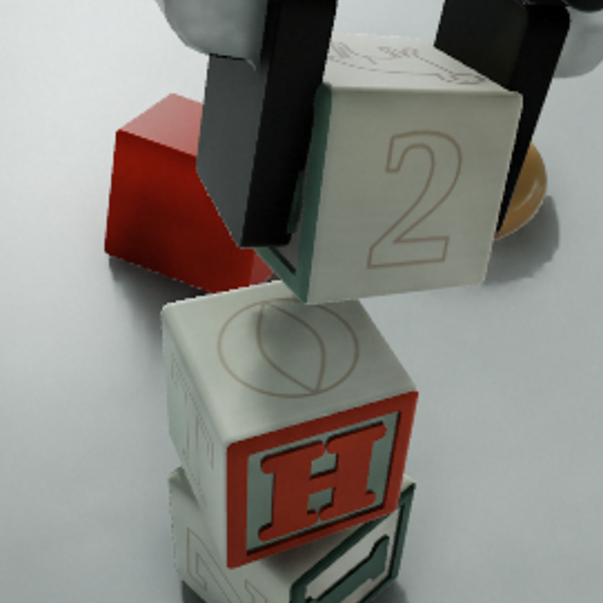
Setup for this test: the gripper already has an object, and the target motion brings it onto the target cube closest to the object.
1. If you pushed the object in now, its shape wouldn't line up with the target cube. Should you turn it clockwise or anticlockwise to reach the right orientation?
Turn it clockwise.
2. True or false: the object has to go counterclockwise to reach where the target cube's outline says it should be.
False.
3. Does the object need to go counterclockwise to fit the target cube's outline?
No
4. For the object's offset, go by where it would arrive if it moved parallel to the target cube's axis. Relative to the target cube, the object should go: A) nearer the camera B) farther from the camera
A
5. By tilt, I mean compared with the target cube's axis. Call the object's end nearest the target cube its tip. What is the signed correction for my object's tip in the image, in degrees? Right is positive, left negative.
2°
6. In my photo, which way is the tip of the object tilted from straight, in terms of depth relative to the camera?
Toward the camera
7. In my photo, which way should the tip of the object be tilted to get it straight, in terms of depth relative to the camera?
Away from the camera
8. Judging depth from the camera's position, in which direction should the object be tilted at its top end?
Toward the camera's position
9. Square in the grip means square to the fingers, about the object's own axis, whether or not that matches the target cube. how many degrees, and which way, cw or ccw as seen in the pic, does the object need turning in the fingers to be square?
3° cw
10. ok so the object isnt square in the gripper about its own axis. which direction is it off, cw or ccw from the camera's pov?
ccw
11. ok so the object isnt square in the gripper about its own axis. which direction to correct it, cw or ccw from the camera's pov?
cw
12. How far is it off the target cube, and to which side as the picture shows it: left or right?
8.5 mm to the right
